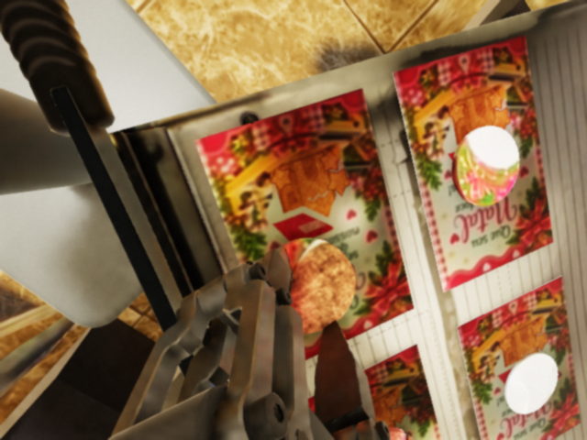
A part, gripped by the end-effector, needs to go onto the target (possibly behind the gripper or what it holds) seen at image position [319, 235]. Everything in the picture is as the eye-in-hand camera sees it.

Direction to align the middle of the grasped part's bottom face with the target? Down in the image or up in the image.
Up

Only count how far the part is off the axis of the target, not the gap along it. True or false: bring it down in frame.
False

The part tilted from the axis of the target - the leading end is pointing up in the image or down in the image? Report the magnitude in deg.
Up, 3°

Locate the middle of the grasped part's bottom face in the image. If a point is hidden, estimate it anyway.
(306, 285)

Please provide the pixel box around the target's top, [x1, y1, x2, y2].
[192, 88, 415, 373]

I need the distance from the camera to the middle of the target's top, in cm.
19.5 cm

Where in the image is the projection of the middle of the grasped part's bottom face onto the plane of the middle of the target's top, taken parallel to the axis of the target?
(295, 273)
